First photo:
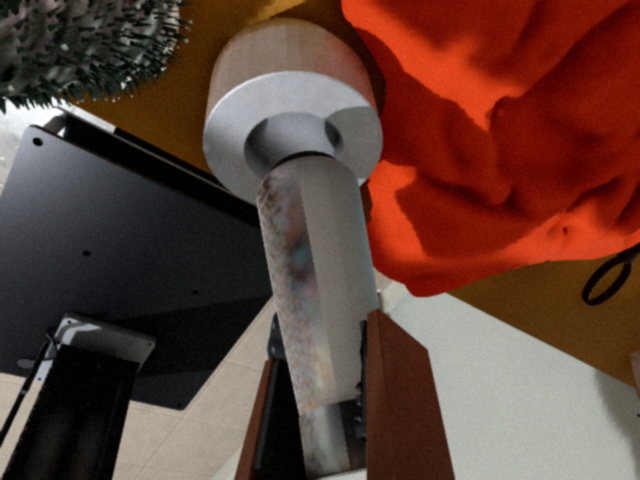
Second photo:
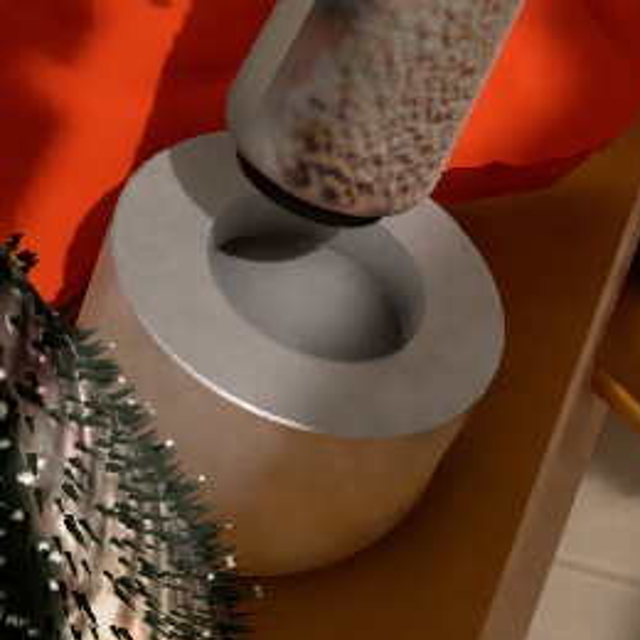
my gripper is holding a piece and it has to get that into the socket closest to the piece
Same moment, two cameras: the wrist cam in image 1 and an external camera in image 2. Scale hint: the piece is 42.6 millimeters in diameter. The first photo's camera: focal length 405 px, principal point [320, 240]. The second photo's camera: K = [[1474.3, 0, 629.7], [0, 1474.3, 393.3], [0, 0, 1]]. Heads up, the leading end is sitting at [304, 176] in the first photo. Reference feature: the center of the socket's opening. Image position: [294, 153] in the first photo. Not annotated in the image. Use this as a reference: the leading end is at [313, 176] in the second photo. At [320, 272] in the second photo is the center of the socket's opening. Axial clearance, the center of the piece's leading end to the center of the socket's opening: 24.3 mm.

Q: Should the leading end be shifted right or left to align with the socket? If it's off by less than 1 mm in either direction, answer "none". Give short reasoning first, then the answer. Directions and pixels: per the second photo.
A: Leading end at [313, 176], socket at [320, 272]
Gap along the axis ≈ 24.3 mm
Pushed straight in, it lands at [276, 257]
Its miss has a component of 46.1 px left
Scale that way ≈ 4.9 px/mm
Offset = 46.1 / 4.9 = 9.4 mm
Final answer: right
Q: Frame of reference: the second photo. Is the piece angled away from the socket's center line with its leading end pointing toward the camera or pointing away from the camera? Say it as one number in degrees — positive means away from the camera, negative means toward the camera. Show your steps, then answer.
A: If it were straight, the piece would be seen about 50° from end-on
It's seen about 57° from end-on
Its rear end leans 57 - 50 = 7° away from the camera, so its leading end points toward the camera
Final answer: -7
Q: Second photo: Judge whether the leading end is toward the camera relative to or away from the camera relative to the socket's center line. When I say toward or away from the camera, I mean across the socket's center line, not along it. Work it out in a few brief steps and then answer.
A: The second photo: leading end at [313, 176], socket at [320, 272]
The first photo: leading end at [304, 176], socket at [294, 153]
Let g be the gap along the axis, d the offset away from the second photo's camera, and s the offset to the right in the second photo
s ≈ -9.4 mm
In the second photo it looks 16.6 mm out along the axis: 0.73 g + 0.68 d + 0.01 s = 16.6
In the first photo it looks 3.9 mm across the axis (right is positive): 0.84 d - 0.55 s = 3.9
Solving: g = 24.3 mm, d = -1.5 mm
Final answer: toward
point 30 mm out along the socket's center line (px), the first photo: [297, 200]
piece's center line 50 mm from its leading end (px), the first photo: [323, 282]
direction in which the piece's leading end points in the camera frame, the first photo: [-0.16, -0.86, 0.49]
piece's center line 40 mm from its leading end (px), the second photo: [397, 12]
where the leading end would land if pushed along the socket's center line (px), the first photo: [302, 138]
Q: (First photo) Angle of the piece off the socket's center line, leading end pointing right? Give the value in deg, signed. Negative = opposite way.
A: -5
